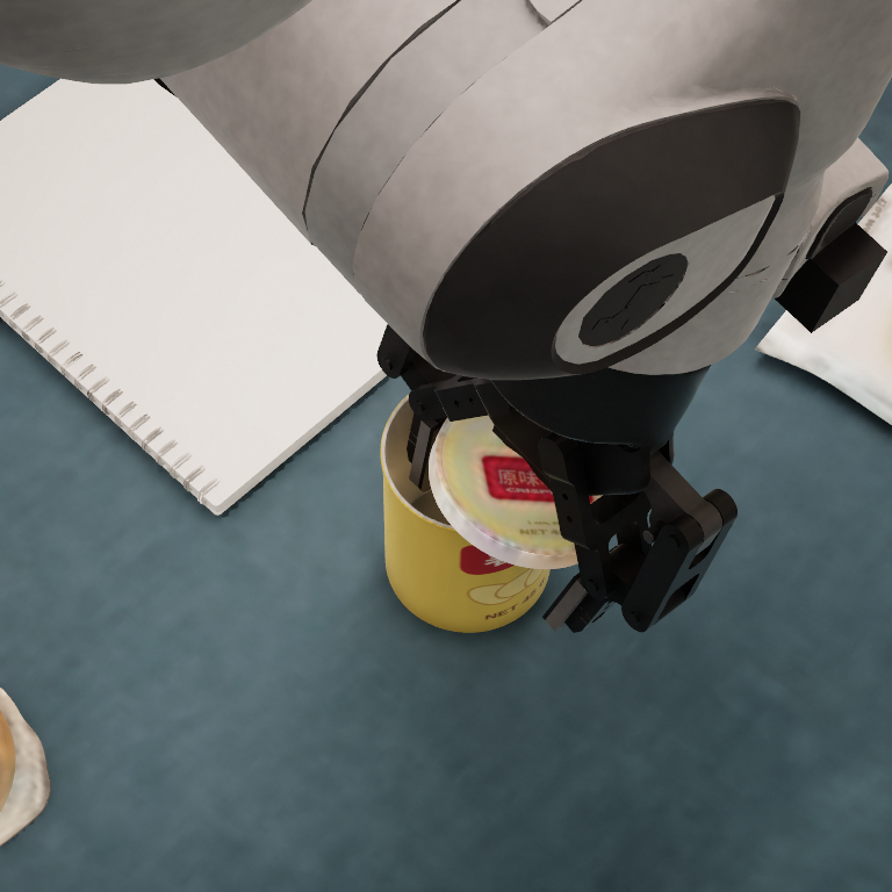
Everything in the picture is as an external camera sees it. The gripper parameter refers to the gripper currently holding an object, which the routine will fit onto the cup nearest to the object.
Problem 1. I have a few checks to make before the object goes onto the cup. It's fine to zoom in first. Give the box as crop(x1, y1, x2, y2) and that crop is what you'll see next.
crop(310, 330, 820, 840)
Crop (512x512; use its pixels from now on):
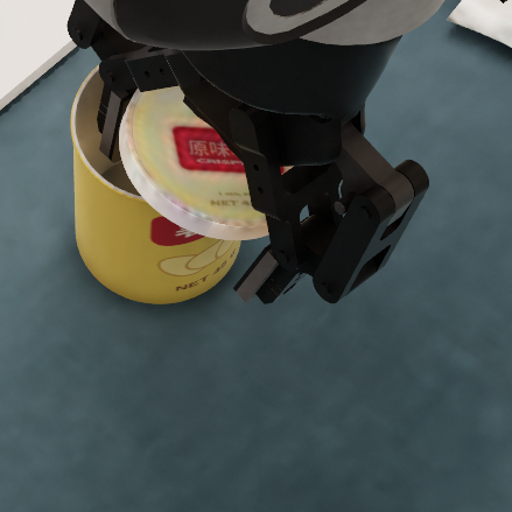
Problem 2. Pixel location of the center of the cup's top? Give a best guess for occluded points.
(163, 120)
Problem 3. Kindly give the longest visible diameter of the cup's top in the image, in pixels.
186 px
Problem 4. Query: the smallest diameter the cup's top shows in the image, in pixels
159 px
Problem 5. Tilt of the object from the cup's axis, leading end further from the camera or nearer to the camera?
Nearer
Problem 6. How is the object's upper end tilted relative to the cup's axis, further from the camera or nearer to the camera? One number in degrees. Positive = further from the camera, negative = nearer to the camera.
8
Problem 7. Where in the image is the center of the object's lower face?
(215, 156)
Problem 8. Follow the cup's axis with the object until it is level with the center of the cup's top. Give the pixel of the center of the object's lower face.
(214, 174)
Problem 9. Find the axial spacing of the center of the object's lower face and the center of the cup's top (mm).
13.2 mm
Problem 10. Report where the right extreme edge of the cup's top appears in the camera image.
(257, 127)
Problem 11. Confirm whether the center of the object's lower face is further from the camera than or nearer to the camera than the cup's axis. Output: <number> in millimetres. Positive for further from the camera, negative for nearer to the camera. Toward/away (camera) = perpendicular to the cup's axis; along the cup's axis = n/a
-20.4
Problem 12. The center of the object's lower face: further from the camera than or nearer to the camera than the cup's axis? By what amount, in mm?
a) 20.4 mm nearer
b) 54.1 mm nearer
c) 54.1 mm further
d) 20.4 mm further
a
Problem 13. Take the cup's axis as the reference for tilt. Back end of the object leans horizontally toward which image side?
Right
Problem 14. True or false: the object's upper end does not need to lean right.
true
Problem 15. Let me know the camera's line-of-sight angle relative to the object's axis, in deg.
40°
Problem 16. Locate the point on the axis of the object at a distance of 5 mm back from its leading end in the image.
(220, 147)
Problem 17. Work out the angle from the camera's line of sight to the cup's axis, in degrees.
30°
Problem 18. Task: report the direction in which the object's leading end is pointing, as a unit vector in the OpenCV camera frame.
[-0.27, 0.59, 0.76]
